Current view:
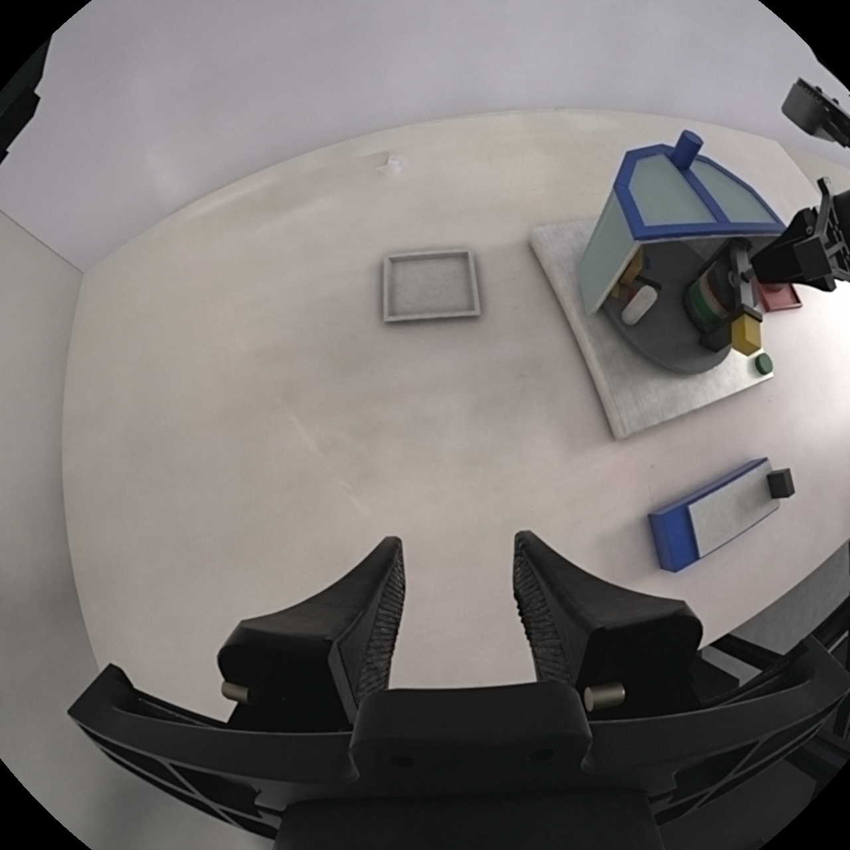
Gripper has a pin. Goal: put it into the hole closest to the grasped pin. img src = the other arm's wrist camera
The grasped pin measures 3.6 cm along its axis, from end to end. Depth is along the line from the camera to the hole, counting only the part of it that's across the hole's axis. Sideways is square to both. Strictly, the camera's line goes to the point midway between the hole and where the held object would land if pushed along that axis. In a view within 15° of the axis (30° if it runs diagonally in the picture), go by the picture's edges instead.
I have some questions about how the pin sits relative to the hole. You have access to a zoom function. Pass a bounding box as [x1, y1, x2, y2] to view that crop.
[710, 220, 810, 320]
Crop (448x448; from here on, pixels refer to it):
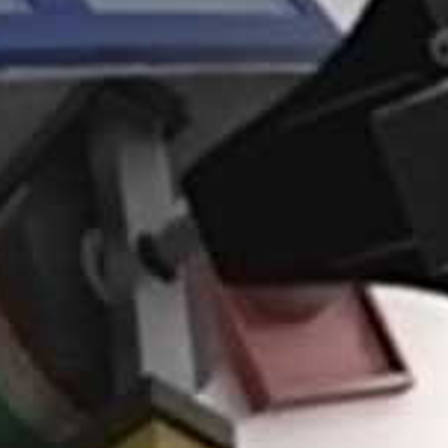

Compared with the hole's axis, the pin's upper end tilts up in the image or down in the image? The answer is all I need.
Down

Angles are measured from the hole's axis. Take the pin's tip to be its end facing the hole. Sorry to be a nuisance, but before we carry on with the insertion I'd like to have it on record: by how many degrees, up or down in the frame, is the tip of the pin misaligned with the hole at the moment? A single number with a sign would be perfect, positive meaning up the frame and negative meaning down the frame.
+8°

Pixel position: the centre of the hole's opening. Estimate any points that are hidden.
(156,257)

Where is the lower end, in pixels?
(163,252)

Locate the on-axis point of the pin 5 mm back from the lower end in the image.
(181,242)

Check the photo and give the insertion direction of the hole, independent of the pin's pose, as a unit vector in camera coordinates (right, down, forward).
[0.07, 0.21, 0.98]

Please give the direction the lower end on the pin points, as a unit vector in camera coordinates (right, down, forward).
[-0.03, 0.11, 0.99]

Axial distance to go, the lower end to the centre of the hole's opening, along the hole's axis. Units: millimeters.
2.3 mm

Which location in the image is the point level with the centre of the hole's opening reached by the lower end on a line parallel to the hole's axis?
(157,258)
